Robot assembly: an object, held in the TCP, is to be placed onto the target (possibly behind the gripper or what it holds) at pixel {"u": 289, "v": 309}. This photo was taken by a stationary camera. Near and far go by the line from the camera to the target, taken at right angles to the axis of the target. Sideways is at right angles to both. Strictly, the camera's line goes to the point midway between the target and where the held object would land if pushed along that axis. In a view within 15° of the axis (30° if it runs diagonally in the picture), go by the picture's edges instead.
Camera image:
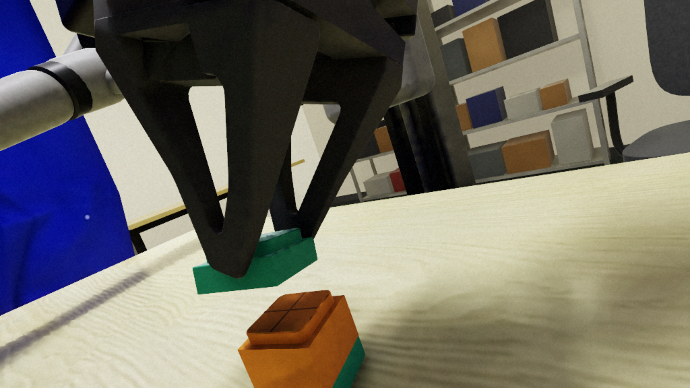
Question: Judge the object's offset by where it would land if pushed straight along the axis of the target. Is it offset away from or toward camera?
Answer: Toward
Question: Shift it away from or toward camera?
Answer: Away
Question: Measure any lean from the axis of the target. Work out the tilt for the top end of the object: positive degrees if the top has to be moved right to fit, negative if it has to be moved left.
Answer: -10°
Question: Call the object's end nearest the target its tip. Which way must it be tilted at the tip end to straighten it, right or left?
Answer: right
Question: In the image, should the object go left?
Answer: No
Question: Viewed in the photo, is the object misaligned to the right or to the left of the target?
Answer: Left
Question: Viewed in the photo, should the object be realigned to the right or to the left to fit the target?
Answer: Right
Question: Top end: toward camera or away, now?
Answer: away
